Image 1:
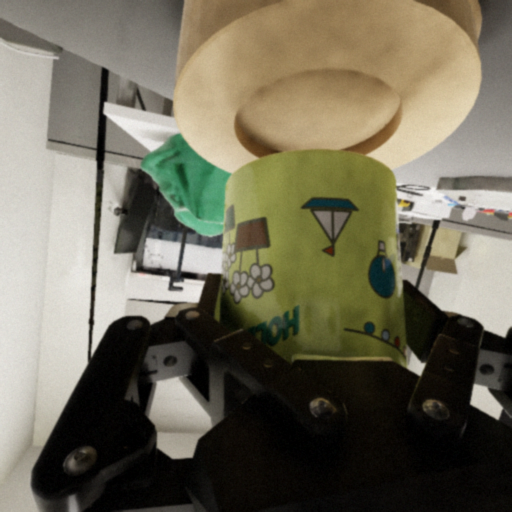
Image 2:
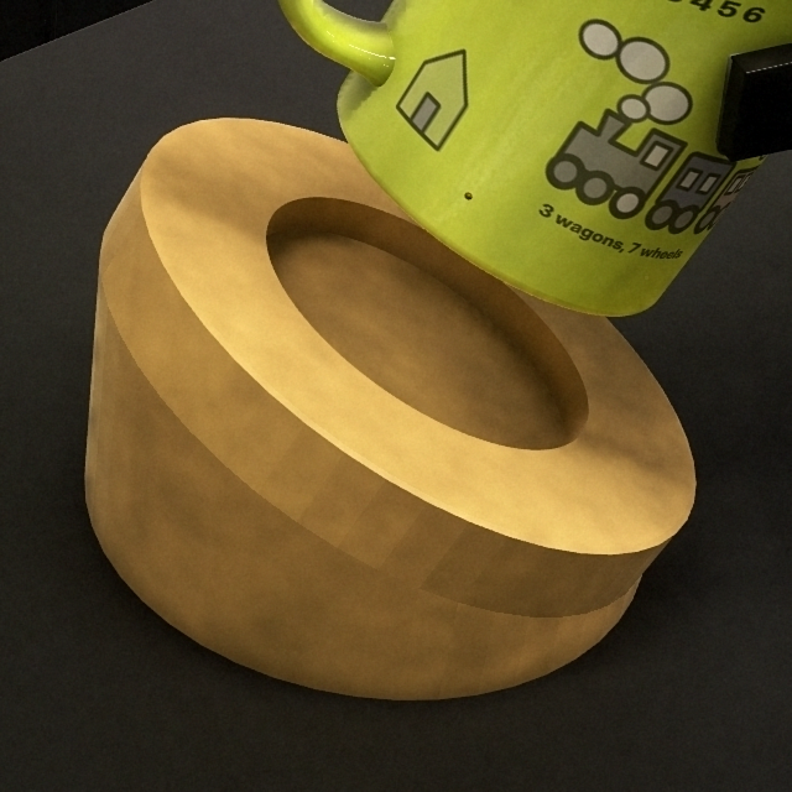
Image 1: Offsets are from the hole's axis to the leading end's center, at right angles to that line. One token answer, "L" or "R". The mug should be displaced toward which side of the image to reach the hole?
R

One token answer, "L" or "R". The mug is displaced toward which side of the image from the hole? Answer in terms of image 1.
L
